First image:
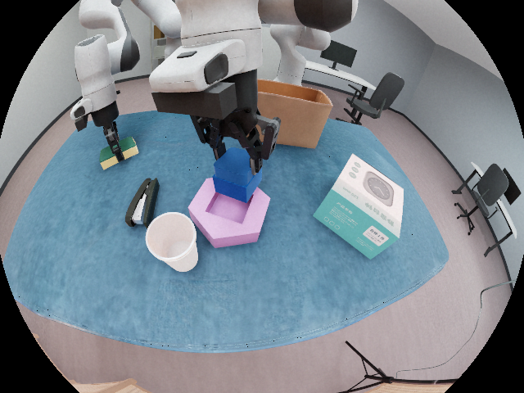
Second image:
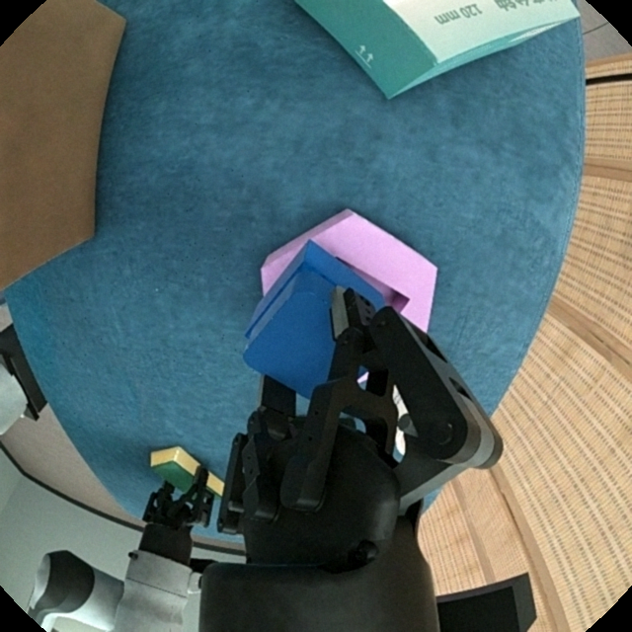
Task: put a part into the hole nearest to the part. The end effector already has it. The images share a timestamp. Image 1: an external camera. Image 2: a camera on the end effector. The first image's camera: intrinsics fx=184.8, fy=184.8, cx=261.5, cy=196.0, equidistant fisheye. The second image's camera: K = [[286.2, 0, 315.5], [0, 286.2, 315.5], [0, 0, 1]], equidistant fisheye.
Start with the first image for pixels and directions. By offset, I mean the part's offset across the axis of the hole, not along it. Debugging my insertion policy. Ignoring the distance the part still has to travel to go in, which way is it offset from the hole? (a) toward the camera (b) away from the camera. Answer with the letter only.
b
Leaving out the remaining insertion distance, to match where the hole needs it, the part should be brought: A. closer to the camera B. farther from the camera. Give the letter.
A
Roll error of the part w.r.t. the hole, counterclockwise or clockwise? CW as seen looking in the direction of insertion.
clockwise
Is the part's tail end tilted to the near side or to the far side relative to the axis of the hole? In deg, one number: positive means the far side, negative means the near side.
+3
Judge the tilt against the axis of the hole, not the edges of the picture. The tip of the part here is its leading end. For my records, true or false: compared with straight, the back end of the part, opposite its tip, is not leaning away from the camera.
False
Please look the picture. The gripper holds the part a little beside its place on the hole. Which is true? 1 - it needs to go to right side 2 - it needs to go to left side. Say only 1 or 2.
2
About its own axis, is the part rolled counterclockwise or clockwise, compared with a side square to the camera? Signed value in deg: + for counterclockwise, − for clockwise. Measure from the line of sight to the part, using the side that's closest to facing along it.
-31
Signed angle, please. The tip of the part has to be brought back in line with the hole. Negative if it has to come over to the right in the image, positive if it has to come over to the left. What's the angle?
7°
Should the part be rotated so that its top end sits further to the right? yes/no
yes
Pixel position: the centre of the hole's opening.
[230, 202]
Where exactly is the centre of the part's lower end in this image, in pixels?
[238, 185]
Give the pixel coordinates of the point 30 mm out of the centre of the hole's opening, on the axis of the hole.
[230, 192]
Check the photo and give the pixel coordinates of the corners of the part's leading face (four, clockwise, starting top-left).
[232, 170], [261, 179], [246, 203], [215, 191]
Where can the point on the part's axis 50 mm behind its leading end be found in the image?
[237, 164]
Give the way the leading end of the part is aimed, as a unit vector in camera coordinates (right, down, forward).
[-0.03, 0.66, 0.75]
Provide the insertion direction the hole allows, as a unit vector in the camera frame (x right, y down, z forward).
[-0.16, 0.63, 0.76]
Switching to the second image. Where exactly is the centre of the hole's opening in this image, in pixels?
[350, 314]
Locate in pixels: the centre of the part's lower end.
[318, 300]
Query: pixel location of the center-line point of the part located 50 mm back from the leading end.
[314, 344]
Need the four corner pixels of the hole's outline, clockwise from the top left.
[335, 255], [410, 299], [362, 362], [291, 329]
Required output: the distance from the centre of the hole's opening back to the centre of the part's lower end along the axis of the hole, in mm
15.8 mm
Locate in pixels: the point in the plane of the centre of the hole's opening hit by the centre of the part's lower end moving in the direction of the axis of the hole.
[318, 291]
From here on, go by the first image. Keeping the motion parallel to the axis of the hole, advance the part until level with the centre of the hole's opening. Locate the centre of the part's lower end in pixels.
[238, 190]
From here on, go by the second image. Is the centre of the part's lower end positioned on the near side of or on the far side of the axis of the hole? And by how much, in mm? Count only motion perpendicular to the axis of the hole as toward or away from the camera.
near side, 24.3 mm
